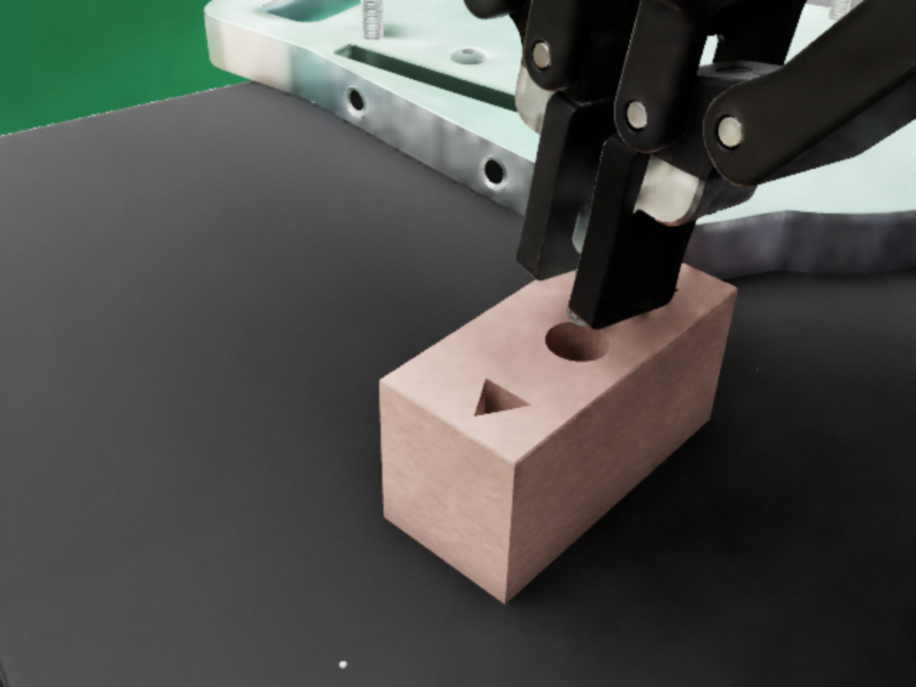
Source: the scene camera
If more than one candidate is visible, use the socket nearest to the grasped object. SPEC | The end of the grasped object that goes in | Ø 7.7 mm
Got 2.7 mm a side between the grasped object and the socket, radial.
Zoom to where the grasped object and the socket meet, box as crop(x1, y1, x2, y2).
crop(480, 260, 630, 410)
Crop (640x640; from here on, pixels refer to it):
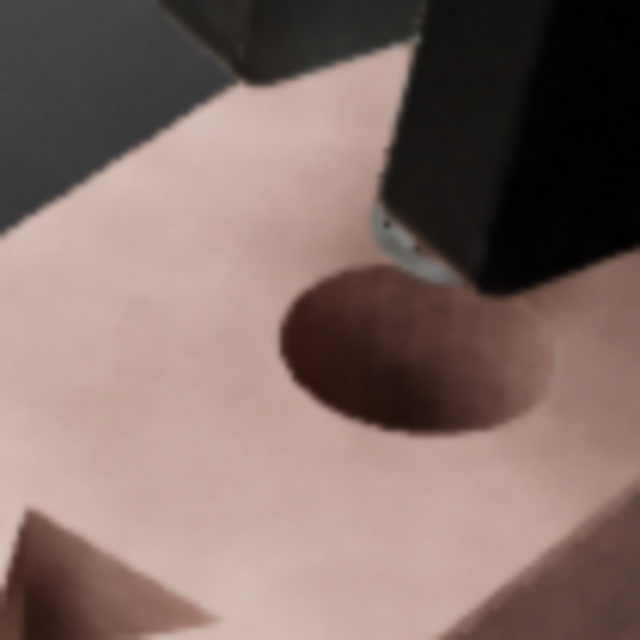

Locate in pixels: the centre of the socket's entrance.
[420, 346]

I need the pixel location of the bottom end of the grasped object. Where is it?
[448, 234]

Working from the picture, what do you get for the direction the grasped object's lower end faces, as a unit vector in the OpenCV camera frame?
[-0.14, 0.76, 0.63]

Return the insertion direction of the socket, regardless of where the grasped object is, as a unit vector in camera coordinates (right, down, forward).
[-0.02, 0.79, 0.61]

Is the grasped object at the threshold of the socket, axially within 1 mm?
yes

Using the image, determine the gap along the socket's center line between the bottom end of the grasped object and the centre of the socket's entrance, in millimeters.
0.7 mm

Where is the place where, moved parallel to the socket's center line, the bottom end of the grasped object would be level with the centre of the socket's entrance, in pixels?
[446, 246]

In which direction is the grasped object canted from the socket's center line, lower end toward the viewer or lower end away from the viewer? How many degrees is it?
away, 1°

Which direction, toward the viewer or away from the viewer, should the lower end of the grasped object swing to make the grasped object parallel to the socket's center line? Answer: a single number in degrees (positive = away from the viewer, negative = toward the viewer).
-1

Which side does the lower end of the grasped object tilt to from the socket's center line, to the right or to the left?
left

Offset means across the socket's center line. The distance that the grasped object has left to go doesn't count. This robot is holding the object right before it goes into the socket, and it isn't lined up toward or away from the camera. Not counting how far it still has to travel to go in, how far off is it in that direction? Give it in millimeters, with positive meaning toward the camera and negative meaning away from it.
-8.1 mm

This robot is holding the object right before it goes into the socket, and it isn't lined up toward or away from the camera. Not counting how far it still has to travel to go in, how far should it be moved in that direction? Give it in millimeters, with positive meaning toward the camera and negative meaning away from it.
+8.1 mm

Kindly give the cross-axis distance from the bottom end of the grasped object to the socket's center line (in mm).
8.1 mm
